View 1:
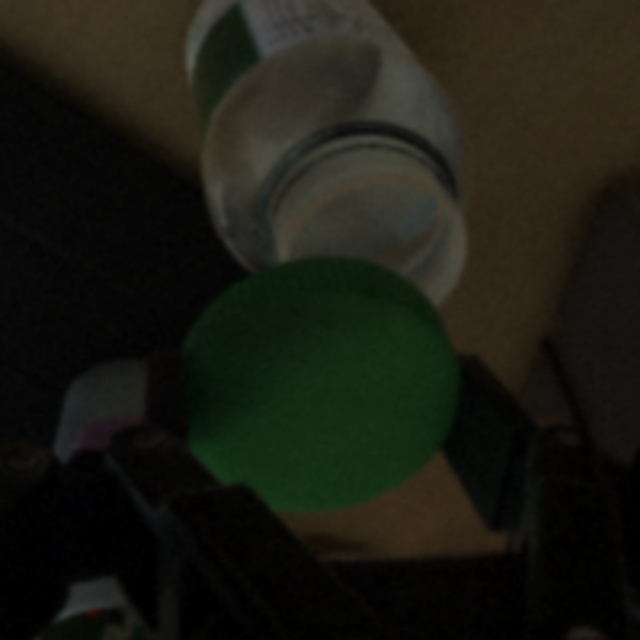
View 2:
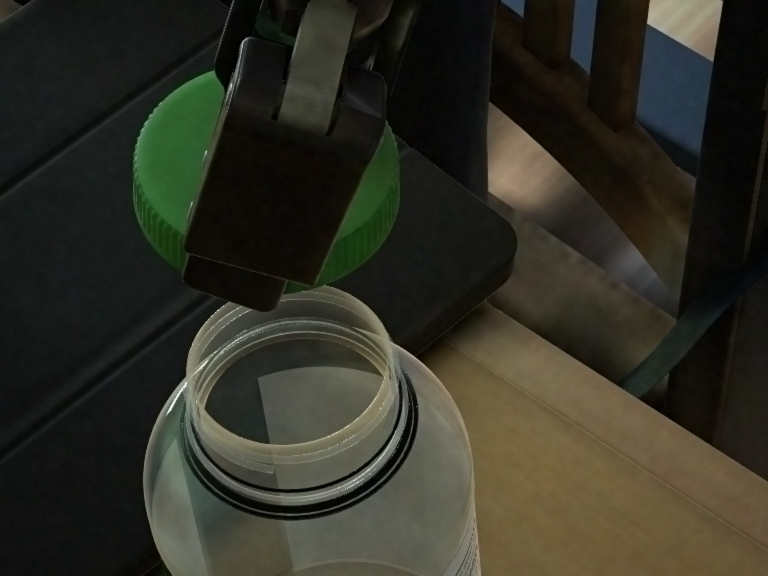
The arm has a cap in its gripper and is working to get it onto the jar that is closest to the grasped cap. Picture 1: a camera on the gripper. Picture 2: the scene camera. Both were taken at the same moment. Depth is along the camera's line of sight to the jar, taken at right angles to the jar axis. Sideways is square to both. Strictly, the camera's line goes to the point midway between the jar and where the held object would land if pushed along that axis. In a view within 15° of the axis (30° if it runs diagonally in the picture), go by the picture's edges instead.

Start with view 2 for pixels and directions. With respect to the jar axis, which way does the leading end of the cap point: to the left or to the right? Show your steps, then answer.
Leading end at [266, 190]
10 mm back along its center line: [266, 161]
If it were straight, that would be at [261, 162]
The difference has a component of 4.6 px to the right
At about 4.54 px/mm, that's 4.6 / 4.54 = 1.0 mm
Its rear end leans asin(1.0 / 10) = 6° that way, so its leading end points to the left
Answer: left
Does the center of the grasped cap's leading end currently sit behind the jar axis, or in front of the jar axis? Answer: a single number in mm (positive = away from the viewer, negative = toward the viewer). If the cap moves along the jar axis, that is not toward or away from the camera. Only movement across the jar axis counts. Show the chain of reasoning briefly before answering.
View 2: leading end at [266, 190], jar at [289, 363]
View 1: leading end at [316, 379], jar at [376, 263]
Let g be the gap along the axis, d the offset away from view 2's camera, and s the offset to the right in view 2
s ≈ 1.5 mm
In view 2 it looks 38.8 mm out along the axis: 0.6 g + 0.8 d = 38.8
In view 1 it looks -21.0 mm across the axis (right is positive): -0.99 d + 0.16 s = -21.0
Solving: g = 36.1 mm, d = 21.5 mm
Answer: +21.5
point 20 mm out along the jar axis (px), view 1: [396, 313]
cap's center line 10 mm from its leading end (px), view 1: [323, 409]
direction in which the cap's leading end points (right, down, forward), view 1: [0.01, -0.61, 0.79]
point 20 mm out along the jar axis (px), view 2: [280, 310]
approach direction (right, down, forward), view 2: [0.07, 0.61, 0.79]
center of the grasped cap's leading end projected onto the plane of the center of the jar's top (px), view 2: [283, 289]
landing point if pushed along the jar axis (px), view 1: [291, 280]
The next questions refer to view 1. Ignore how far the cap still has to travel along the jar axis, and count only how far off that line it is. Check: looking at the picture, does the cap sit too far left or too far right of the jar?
Too far left
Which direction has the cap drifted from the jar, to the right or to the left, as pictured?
It has drifted to the left.
